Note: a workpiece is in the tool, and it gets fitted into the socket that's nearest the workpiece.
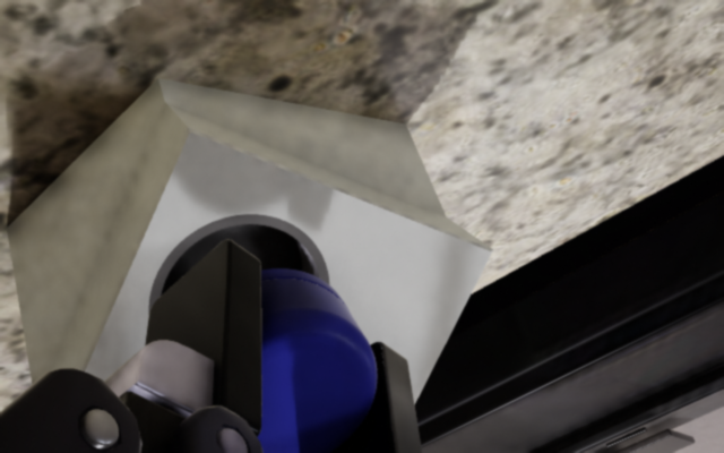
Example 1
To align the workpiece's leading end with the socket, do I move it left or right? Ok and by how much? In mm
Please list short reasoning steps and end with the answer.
Leading end at [269, 344], socket at [242, 301]
Gap along the axis ≈ 14.9 mm
Pushed straight in, it lands at [247, 309]
Its miss has a component of 4.0 px right
Scale that way ≈ 5.04 px/mm
Offset = 4.0 / 5.04 = 0.8 mm
So: left, 0.8 mm

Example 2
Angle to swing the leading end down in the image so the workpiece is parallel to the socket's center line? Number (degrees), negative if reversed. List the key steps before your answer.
Leading end at [269, 344]
10 mm back along its center line: [282, 373]
If it were straight, that would be at [286, 370]
The difference has a component of 2.4 px down in the image
At about 5.09 px/mm, that's 2.4 / 5.09 = 0.5 mm
Its back end leans asin(0.5 / 10) = 3° that way, so its leading end points up in the image
So: 3

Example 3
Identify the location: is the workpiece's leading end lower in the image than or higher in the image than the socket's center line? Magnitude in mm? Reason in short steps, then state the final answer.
Leading end at [269, 344], socket at [242, 301]
Gap along the axis ≈ 14.9 mm
Pushed straight in, it lands at [247, 309]
Its miss has a component of 8.7 px down in the image
Scale that way ≈ 4.61 px/mm
Offset = 8.7 / 4.61 = 1.9 mm
So: lower, 1.9 mm

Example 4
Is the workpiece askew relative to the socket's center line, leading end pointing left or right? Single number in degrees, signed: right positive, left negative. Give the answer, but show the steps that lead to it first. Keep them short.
Leading end at [269, 344]
10 mm back along its center line: [282, 373]
If it were straight, that would be at [286, 370]
The difference has a component of 4.1 px left
At about 5.7 px/mm, that's 4.1 / 5.7 = 0.7 mm
Its back end leans asin(0.7 / 10) = 4° that way, so its leading end points right
So: 4

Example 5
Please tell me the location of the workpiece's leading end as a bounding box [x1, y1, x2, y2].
[183, 267, 350, 415]

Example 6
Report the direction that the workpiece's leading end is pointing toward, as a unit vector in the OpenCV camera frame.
[-0.32, -0.39, 0.87]
